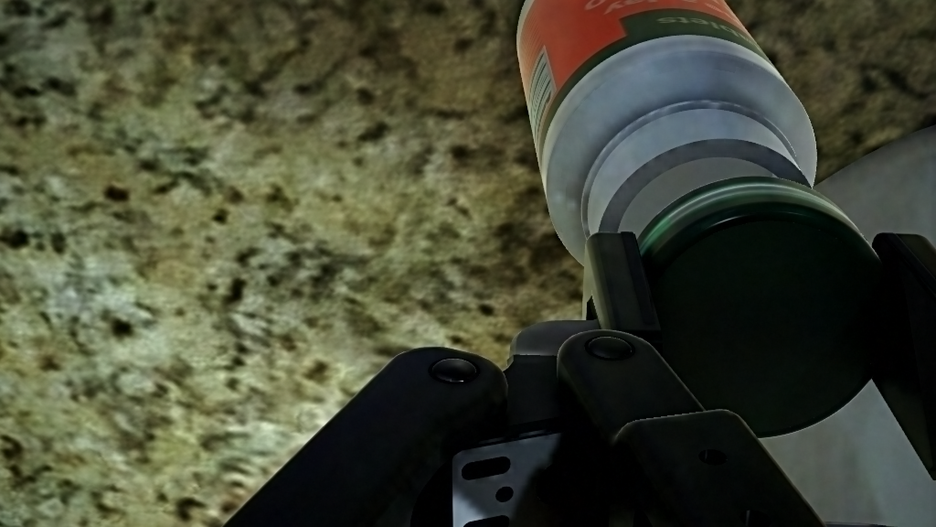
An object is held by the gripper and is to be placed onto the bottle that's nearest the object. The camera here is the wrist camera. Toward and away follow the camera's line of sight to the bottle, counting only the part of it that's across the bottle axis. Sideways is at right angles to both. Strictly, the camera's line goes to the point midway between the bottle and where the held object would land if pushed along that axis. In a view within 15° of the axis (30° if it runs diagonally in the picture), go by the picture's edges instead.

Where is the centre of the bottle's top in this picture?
x=707, y=240

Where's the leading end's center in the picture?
x=743, y=291

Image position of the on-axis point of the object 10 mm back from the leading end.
x=755, y=319

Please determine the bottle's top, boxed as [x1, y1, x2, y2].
[596, 139, 820, 329]

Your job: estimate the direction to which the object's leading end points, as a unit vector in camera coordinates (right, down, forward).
[0.05, -0.40, 0.92]

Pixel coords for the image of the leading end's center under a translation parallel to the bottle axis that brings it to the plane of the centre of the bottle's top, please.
x=725, y=254

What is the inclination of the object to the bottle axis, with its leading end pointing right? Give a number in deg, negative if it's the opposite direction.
0

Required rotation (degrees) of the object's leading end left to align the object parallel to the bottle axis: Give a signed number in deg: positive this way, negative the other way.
0

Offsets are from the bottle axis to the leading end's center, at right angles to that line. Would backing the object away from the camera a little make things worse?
Yes

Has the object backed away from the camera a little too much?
Yes

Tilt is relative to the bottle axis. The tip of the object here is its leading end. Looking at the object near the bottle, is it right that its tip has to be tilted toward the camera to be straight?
Yes

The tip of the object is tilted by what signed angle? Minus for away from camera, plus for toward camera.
-10°
